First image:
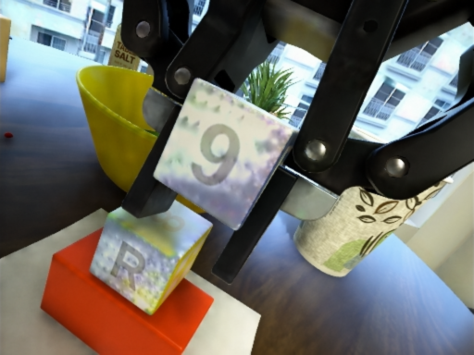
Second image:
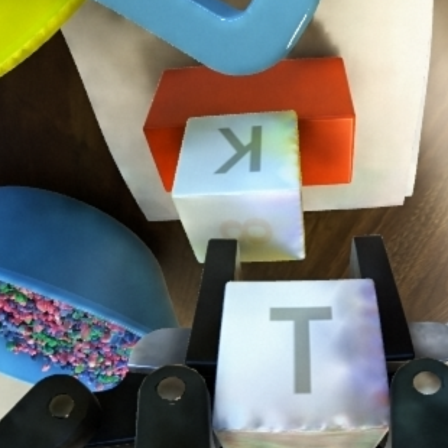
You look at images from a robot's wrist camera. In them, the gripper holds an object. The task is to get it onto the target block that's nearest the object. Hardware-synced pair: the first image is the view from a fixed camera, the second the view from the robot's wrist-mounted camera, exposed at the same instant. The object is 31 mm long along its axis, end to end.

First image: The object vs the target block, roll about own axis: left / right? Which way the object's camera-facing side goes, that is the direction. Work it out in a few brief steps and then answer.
Across its leading end, its midline runs from [177, 171] to [250, 218]
Matched to the target block, that would run from [175, 171] to [251, 217]
So it's rolled about 3° left
Answer: Left

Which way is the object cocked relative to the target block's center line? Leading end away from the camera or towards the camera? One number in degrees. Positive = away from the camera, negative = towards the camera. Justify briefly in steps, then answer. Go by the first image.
Leading end at [212, 194]
30 mm back along its center line: [256, 110]
If it were straight, that would be at [253, 110]
The difference has a component of 1.9 px away from the camera
At about 0.58 px/mm, that's 1.9 / 0.58 = 3.3 mm
Its back end leans asin(3.3 / 30) = 6° that way, so its leading end points towards the camera
Answer: -6

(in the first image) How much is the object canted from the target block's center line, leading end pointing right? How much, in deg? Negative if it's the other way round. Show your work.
Leading end at [212, 194]
30 mm back along its center line: [256, 110]
If it were straight, that would be at [253, 110]
The difference has a component of 3.3 px right
At about 3.42 px/mm, that's 3.3 / 3.42 = 1.0 mm
Its back end leans asin(1.0 / 30) = 2° that way, so its leading end points left
Answer: -2

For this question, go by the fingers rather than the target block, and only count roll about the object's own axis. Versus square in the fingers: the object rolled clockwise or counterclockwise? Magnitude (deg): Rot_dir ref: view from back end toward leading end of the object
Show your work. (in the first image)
Across its leading end, its midline runs from [177, 171] to [250, 218]
Square in the fingers, that would run from [176, 171] to [251, 218]
So it's rolled about 1° clockwise
Answer: Clockwise, 1 degree

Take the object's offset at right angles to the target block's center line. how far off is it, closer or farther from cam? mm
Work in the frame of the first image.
closer, 7.5 mm

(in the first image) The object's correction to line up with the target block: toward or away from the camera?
Away
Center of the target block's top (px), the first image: [166, 218]
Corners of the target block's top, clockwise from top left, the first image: [106, 212], [157, 186], [214, 223], [179, 260]
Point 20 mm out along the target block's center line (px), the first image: [185, 174]
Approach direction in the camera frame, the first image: [-0.42, 0.82, 0.38]
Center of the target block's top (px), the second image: [243, 232]
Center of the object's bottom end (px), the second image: [298, 316]
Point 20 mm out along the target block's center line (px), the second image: [238, 306]
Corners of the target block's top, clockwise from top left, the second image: [169, 196], [301, 189], [305, 261], [197, 264]
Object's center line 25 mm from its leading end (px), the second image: [300, 423]
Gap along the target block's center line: 21.1 mm
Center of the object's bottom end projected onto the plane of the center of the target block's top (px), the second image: [296, 239]
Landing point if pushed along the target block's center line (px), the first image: [189, 241]
